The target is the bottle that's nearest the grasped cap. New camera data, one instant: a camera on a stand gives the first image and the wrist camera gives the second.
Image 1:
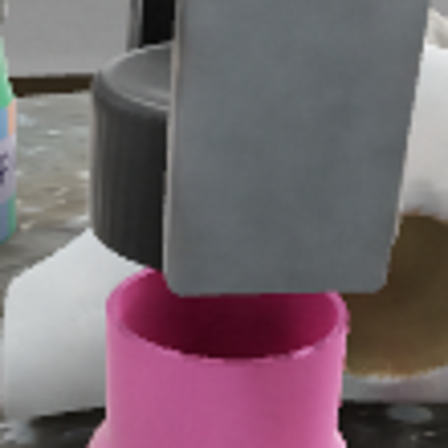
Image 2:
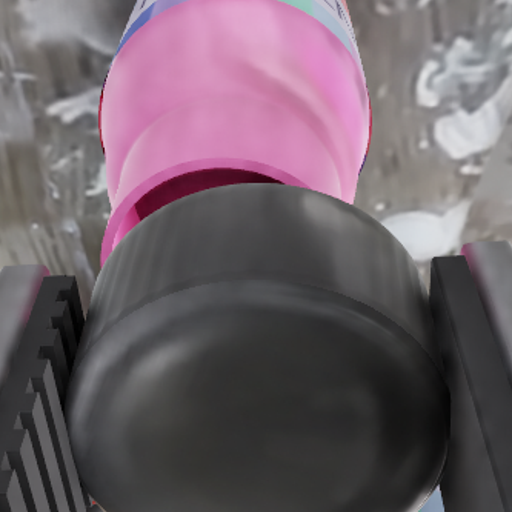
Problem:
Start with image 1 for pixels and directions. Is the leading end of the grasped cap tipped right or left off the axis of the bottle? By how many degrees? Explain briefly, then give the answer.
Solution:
Leading end at (243, 219)
10 mm back along its center line: (248, 137)
If it were straight, that would be at (249, 137)
The difference has a component of 0.7 px left
At about 9.0 px/mm, that's 0.7 / 9.0 = 0.1 mm
Its rear end leans asin(0.1 / 10) = 1° that way, so its leading end points right
Final answer: right, 1 degree
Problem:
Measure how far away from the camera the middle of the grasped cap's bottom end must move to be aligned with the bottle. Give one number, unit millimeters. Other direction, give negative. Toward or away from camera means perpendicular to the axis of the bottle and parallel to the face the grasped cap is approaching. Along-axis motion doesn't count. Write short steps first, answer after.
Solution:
Image 1: leading end at (243, 219), bottle at (227, 306)
Image 2: leading end at (259, 332), bottle at (224, 269)
Let g be the gap along the axis, d the offset away from image 1's camera, and s the offset to the right in image 1
s ≈ 1.2 mm
In image 1 it looks 10.2 mm out along the axis: 0.9 g + 0.44 d = 10.2
In image 2 it looks 4.1 mm across the axis (right is positive): 1.0 d - 0.05 s = 4.1
Solving: g = 9.3 mm, d = 4.2 mm
Final answer: -4.2
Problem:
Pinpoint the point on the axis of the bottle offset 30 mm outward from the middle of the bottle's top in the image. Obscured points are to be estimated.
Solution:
(244, 54)
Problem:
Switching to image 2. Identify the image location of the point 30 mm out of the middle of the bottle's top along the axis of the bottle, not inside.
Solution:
(210, 463)
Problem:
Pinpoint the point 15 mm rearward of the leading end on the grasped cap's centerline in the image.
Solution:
(257, 430)
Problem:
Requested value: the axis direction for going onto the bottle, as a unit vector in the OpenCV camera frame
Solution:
[0.03, -0.55, 0.84]
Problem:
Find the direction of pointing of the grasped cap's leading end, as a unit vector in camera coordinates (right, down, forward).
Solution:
[0.03, -0.54, 0.84]
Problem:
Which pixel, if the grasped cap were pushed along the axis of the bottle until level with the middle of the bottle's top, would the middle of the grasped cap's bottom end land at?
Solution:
(259, 282)
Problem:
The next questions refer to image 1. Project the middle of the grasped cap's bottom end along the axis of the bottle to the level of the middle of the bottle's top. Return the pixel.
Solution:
(238, 291)
